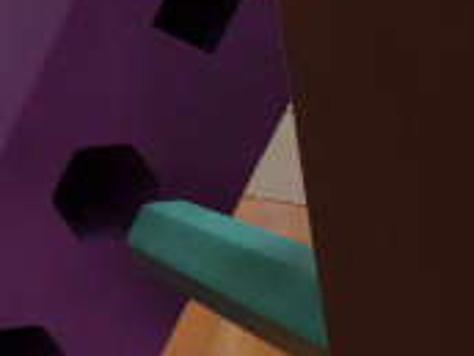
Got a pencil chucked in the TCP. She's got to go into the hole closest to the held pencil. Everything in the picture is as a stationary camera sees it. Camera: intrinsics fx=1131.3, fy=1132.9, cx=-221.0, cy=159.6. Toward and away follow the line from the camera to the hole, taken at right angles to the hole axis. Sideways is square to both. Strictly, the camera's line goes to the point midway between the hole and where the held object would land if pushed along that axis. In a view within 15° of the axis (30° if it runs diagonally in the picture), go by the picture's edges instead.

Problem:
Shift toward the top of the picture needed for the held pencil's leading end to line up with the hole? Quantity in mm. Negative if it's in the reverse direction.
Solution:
1.0
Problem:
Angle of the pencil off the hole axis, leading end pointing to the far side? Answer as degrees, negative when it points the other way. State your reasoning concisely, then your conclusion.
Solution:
If it were straight, the pencil would be seen about 29° from end-on
It's seen about 22° from end-on
Its rear end leans 29 - 22 = 7° to the near side, so its leading end points to the far side
So: 7
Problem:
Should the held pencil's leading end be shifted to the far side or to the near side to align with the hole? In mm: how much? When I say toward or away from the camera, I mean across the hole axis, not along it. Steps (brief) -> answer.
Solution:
Leading end at [164, 236], hole at [106, 194]
Gap along the axis ≈ 11.7 mm
Pushed straight in, it lands at [121, 212]
Its miss has a component of 21.5 px to the far side
Scale that way ≈ 7.82 px/mm
Offset = 21.5 / 7.82 = 2.7 mm
So: 2.7 mm to the near side
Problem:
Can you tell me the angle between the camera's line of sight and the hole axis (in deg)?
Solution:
26
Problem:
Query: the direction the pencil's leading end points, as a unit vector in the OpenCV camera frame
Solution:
[-0.01, -0.10, 1.00]
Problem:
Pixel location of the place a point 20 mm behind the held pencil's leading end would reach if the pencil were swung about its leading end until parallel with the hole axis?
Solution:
[260, 291]
